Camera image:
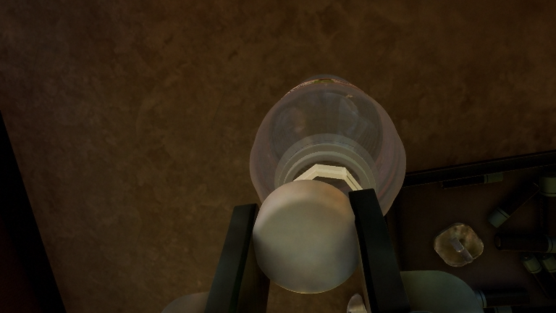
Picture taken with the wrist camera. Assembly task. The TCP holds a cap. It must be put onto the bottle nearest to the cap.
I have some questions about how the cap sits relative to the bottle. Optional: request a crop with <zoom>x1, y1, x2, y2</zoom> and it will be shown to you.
<zoom>180, 130, 360, 310</zoom>
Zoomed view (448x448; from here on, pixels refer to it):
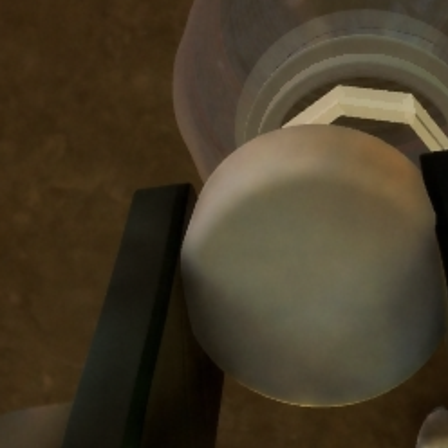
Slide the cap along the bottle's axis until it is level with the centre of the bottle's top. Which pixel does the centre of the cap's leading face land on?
(319, 215)
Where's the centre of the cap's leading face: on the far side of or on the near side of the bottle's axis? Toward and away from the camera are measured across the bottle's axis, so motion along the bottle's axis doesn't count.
Far side
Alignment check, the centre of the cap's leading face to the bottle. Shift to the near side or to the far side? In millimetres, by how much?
Near side, 3.0 mm
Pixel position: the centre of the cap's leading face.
(317, 244)
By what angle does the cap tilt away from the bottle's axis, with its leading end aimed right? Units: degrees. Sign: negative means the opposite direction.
-1
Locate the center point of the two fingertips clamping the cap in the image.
(320, 237)
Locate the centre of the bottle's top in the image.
(364, 194)
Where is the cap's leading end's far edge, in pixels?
(314, 357)
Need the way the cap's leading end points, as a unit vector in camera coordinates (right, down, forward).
[0.10, -0.24, 0.96]
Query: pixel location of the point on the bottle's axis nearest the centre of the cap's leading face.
(364, 221)
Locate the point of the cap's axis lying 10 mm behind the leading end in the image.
(315, 288)
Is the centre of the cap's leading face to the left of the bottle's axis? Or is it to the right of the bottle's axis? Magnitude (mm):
Left, 5.0 mm
